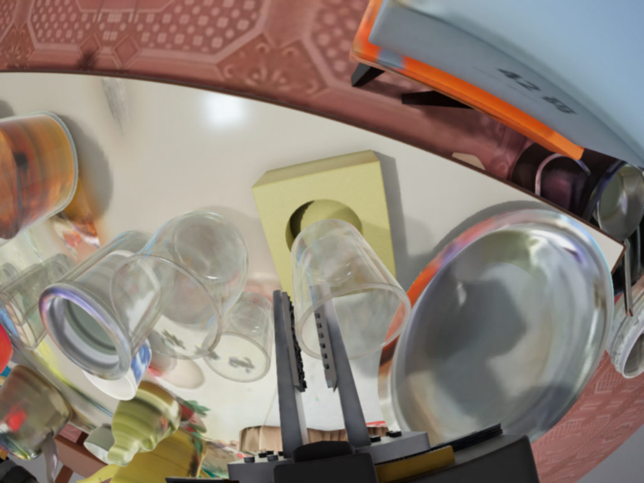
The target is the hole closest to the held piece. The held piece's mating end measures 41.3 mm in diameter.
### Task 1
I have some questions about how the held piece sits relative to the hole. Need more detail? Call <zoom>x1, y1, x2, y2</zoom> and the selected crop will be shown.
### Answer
<zoom>250, 140, 470, 360</zoom>
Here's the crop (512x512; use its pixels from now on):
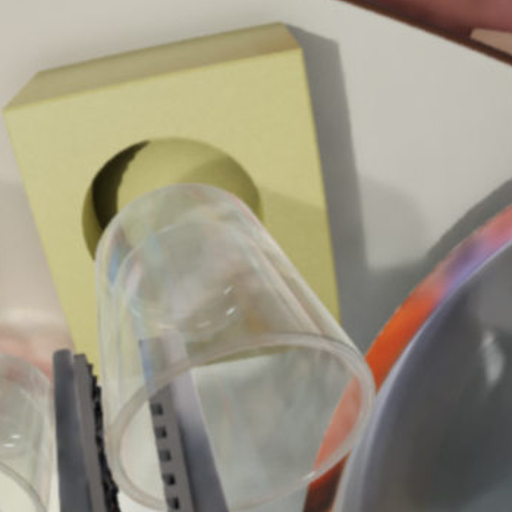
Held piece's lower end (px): [177, 251]
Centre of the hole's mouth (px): [172, 224]
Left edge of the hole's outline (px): [81, 218]
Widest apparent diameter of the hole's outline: 182 px
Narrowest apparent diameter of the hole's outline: 166 px
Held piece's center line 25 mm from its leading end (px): [205, 326]
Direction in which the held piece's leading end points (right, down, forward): [-0.21, -0.58, 0.79]
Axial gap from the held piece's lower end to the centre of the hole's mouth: 7 mm
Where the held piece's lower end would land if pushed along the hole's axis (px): [178, 238]
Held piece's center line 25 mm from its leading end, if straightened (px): [174, 307]
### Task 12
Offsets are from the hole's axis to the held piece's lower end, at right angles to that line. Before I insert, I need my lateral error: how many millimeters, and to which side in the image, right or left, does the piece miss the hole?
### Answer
2 mm, right
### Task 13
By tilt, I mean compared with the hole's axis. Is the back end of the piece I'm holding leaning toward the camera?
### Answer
No.
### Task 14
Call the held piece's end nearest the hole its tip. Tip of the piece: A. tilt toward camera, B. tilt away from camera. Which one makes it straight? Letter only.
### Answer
B
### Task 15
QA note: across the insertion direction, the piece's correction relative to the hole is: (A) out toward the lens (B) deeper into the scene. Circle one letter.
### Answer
A
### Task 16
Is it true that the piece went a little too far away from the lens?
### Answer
Yes
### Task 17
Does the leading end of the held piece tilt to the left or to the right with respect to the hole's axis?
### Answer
Left
